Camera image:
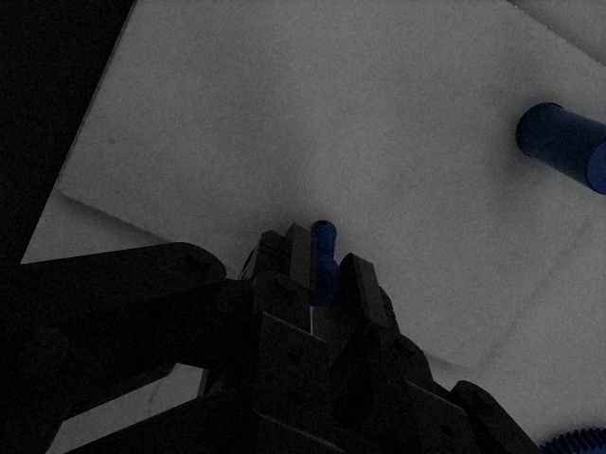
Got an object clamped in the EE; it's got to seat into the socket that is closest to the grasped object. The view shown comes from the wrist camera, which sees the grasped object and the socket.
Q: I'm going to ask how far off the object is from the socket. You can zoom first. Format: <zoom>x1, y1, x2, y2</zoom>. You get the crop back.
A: <zoom>290, 200, 390, 300</zoom>
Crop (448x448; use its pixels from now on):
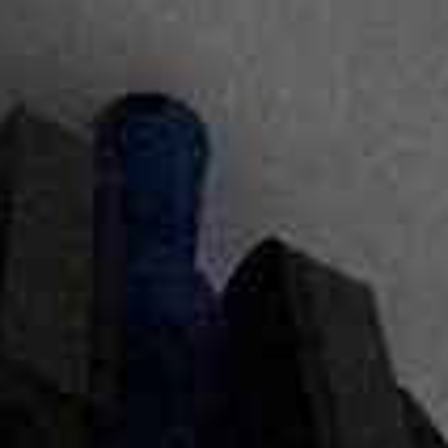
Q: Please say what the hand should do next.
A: Tilt the object's tail end 14° to the right, pivoting on its leading end. Then slide it straight in.
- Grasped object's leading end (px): (146, 164)
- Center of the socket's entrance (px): (143, 154)
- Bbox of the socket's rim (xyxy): [79, 94, 208, 214]
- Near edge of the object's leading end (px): (127, 113)
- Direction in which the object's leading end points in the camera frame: [0.10, -0.46, 0.88]
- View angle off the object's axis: 29°
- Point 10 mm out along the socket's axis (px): (166, 213)
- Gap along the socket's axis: 1.6 mm
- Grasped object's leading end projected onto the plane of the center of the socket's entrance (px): (143, 155)
